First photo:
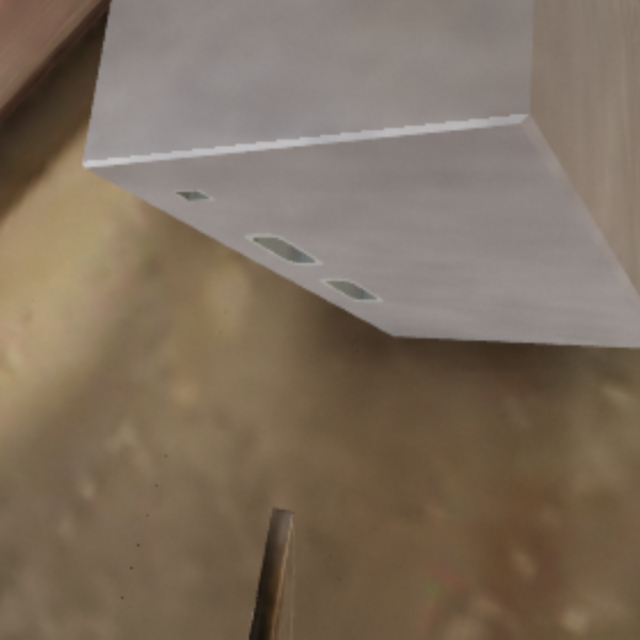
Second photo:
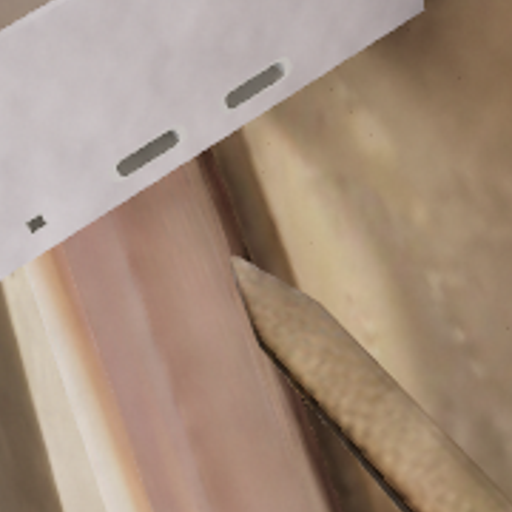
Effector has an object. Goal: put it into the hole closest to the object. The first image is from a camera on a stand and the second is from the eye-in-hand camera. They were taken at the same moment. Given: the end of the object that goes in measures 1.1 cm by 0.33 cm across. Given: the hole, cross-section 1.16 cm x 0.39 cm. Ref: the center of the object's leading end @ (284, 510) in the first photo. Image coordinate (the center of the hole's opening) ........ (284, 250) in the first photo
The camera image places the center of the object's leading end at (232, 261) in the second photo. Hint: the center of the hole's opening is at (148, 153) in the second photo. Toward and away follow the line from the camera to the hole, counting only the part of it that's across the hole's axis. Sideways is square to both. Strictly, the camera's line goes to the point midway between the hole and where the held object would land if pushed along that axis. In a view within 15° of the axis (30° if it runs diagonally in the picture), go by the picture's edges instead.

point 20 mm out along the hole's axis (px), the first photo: (266, 416)
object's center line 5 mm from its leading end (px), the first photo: (278, 557)
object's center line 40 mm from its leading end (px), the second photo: (414, 460)
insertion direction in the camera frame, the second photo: [-0.56, -0.65, 0.51]
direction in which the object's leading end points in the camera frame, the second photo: [-0.61, -0.64, 0.46]
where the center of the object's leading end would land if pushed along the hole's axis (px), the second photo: (134, 141)
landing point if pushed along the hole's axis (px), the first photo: (310, 247)
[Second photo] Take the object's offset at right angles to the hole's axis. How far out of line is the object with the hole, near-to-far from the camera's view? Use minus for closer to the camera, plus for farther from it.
-4.2 mm
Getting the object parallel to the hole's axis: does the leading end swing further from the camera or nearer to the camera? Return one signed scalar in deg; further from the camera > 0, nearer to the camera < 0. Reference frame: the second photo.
3
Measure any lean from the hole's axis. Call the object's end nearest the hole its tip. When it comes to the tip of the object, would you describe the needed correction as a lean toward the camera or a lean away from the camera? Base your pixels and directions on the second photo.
Away
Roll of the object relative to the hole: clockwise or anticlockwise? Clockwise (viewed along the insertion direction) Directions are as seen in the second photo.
clockwise
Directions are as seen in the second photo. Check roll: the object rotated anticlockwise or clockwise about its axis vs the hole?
clockwise
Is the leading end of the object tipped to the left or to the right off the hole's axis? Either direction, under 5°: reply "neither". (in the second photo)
neither
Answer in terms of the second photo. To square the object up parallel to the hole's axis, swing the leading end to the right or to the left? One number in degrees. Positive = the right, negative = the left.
3
